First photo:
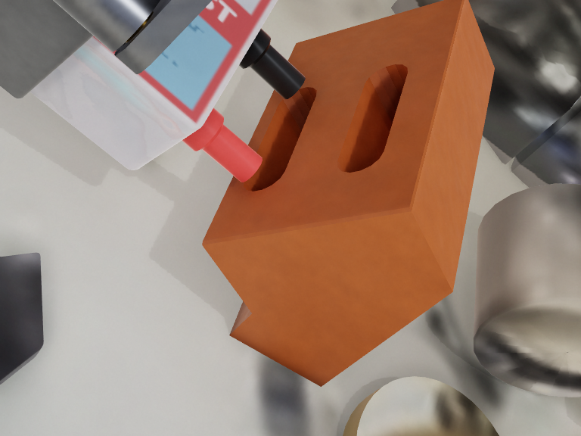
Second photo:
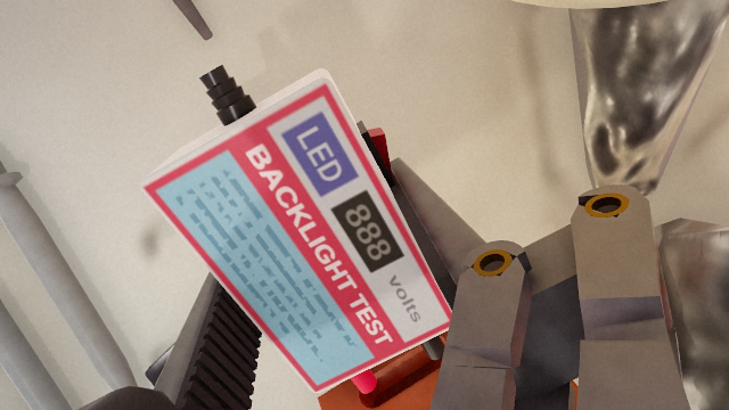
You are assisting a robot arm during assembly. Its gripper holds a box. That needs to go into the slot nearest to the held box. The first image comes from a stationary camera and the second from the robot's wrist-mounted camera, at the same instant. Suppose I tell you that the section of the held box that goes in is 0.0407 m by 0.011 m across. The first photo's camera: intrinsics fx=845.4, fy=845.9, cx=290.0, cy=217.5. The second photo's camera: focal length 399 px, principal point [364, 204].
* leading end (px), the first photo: [274, 127]
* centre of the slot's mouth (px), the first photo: [281, 136]
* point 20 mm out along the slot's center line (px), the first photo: [244, 74]
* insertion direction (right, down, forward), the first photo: [0.44, 0.70, 0.56]
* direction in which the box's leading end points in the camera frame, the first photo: [0.72, 0.60, 0.36]
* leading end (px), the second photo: [402, 367]
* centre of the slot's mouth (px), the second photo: [405, 371]
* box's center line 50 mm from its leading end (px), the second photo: [339, 274]
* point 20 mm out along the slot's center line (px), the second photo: [390, 351]
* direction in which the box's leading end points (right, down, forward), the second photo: [0.46, 0.79, 0.39]
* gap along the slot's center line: 3.4 mm
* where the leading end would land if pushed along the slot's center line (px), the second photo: [404, 371]
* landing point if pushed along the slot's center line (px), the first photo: [280, 137]
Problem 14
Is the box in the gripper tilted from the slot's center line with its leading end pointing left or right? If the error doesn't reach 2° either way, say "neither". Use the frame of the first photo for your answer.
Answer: right
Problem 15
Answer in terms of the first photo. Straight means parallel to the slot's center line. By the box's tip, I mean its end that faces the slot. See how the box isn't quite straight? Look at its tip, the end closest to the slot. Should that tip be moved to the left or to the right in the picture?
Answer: Left
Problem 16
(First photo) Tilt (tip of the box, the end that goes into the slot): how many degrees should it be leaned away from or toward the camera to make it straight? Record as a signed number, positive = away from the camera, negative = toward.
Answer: 11°
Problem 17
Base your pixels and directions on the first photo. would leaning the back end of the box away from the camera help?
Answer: no
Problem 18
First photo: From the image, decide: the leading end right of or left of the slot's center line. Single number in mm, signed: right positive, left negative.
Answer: -0.5
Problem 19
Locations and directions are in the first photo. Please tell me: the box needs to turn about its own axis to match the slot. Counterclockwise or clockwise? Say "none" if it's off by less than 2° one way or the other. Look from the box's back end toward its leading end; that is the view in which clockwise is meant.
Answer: counterclockwise
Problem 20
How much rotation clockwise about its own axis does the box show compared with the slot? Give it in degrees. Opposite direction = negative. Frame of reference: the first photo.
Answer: 9
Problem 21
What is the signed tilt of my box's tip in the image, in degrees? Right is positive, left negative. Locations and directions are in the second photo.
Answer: 9°
